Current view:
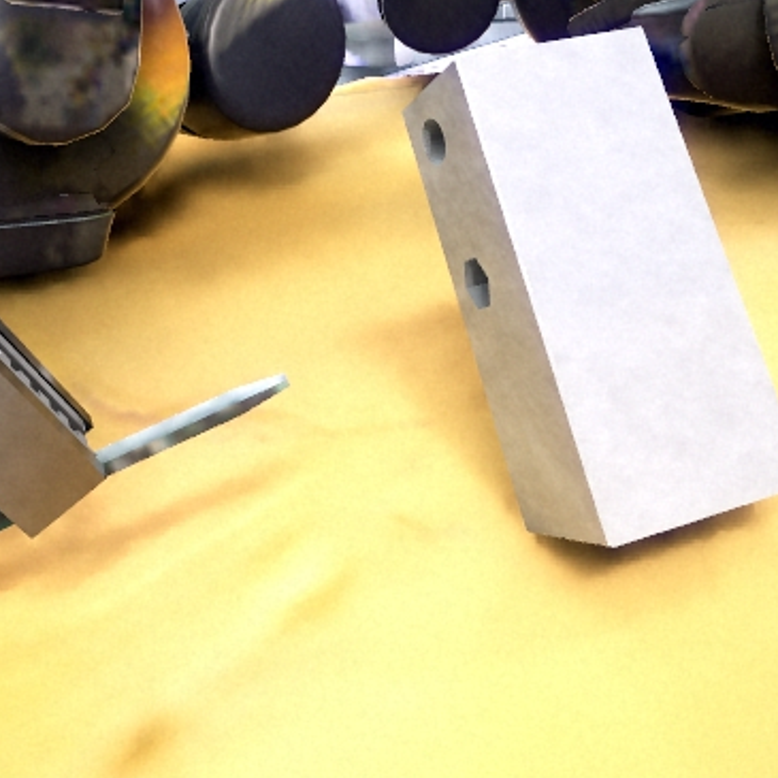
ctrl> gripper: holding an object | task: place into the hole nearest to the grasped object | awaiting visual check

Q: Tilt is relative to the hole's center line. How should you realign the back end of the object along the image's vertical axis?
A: Tilt it up
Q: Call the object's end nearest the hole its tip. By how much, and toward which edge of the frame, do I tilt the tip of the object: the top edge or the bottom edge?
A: 11° toward the bottom edge
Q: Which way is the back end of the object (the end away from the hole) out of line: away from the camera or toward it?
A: Away from the camera
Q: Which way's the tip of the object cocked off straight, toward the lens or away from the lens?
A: Toward
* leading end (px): (286, 379)
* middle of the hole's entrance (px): (476, 283)
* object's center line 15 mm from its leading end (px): (192, 422)
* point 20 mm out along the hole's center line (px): (357, 311)
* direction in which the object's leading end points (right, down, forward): [0.91, -0.38, 0.16]
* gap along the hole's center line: 32.7 mm
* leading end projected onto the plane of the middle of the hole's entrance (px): (485, 330)
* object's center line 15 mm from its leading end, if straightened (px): (187, 404)
